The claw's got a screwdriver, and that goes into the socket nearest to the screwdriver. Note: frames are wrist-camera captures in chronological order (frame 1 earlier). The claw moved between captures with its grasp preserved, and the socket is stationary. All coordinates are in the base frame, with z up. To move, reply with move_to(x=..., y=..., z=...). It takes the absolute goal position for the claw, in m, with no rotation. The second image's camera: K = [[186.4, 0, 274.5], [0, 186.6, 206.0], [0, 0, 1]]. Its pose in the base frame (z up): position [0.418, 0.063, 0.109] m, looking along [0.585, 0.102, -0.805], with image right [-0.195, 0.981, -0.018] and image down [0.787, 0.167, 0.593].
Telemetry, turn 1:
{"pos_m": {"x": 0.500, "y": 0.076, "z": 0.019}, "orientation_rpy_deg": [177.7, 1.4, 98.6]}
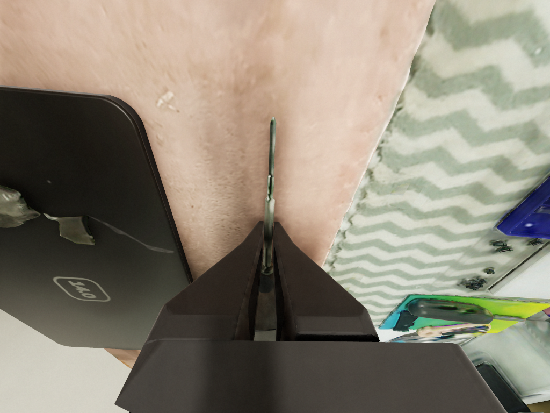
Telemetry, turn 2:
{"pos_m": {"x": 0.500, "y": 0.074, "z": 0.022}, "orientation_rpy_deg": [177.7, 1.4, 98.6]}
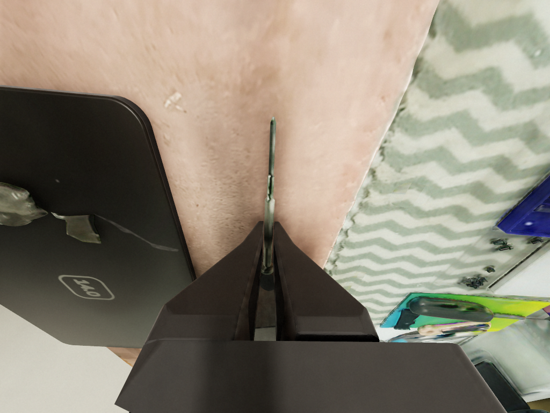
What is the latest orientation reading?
[177.7, 1.4, 98.6]
